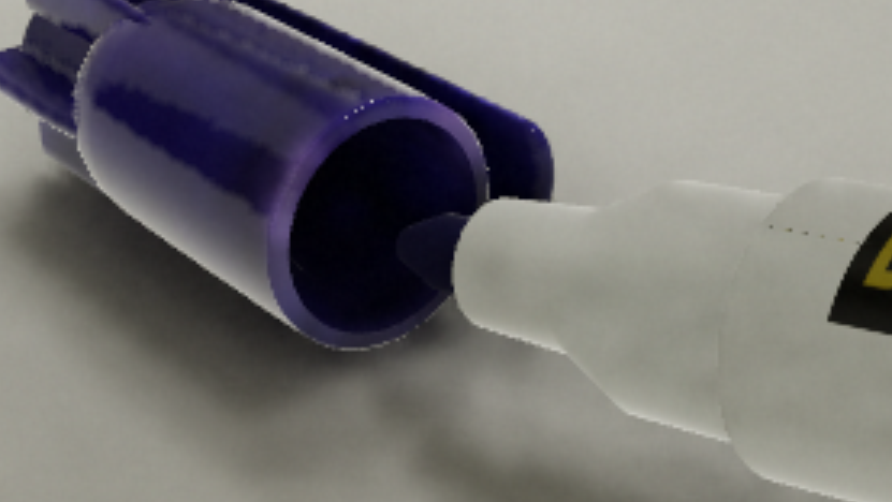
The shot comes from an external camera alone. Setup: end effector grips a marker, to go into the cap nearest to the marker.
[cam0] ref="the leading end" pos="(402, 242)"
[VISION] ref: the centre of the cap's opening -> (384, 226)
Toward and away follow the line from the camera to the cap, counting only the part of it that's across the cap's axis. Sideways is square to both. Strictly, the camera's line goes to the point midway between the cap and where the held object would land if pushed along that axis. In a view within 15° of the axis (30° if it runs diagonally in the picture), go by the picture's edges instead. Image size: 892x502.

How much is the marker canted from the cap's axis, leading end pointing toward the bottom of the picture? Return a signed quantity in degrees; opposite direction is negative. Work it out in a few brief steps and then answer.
Leading end at (402, 242)
30 mm back along its center line: (838, 336)
If it were straight, that would be at (764, 454)
The difference has a component of 140.4 px toward the top of the picture
At about 20.87 px/mm, that's 140.4 / 20.87 = 6.7 mm
Its rear end leans asin(6.7 / 30) = 13° that way, so its leading end points toward the bottom of the picture
=> 13
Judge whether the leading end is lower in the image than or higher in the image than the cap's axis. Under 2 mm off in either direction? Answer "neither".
neither
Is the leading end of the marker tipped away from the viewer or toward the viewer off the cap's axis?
Toward
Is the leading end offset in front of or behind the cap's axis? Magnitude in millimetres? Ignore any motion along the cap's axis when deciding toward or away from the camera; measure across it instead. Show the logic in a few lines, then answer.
Leading end at (402, 242), cap at (384, 226)
Gap along the axis ≈ 2.3 mm
Pushed straight in, it lands at (378, 228)
Its miss has a component of 3.5 px toward the viewer
Scale that way ≈ 13.06 px/mm
Offset = 3.5 / 13.06 = 0.3 mm
=> In front, 0.3 mm
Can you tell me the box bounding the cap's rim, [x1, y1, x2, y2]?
[288, 116, 474, 333]
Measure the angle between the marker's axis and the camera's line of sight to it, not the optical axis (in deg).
46°
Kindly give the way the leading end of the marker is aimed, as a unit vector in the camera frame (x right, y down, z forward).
[-0.71, -0.19, 0.68]
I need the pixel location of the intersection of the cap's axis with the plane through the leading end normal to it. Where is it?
(407, 240)
